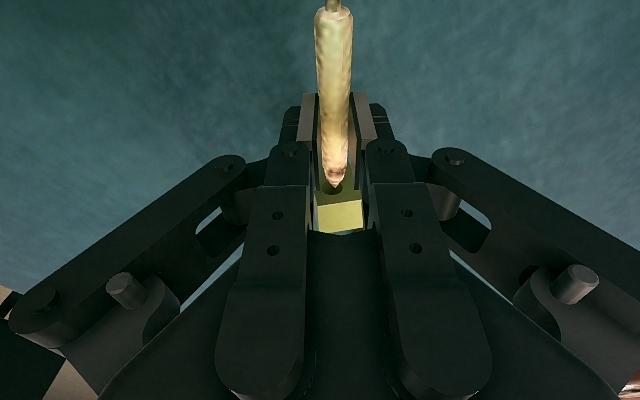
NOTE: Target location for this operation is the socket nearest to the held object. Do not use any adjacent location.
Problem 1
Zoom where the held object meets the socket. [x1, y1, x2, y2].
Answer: [280, 120, 390, 230]
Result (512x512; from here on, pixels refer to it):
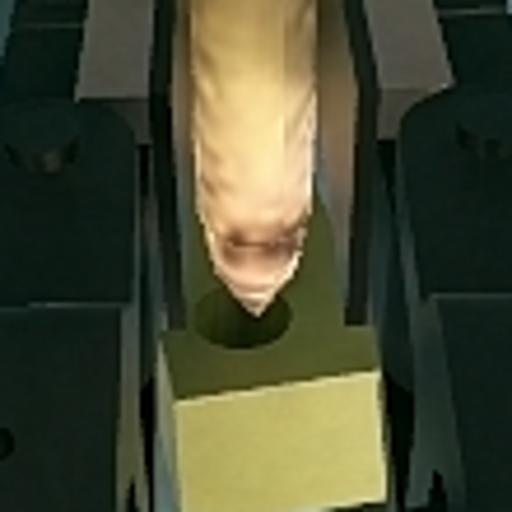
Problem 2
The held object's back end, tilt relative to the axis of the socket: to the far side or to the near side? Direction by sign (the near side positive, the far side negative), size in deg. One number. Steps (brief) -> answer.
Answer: If it were straight, the held object would be seen about 49° from end-on
It's seen about 37° from end-on
Its back end leans 49 - 37 = 12° to the near side, so its leading end points to the far side
So: +12
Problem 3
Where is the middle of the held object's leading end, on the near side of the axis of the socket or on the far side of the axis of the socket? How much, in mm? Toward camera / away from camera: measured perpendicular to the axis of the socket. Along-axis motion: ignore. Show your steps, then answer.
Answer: Leading end at (255, 309), socket at (241, 315)
Gap along the axis ≈ 3.0 mm
Pushed straight in, it lands at (255, 327)
Its miss has a component of 11.9 px to the near side
Scale that way ≈ 5.25 px/mm
Offset = 11.9 / 5.25 = 2.3 mm
So: Near side, 2.3 mm
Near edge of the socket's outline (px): (242, 349)
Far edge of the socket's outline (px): (241, 283)
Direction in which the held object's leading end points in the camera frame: [0.05, 0.56, 0.83]
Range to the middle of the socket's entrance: 17.1 cm
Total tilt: 13 degrees
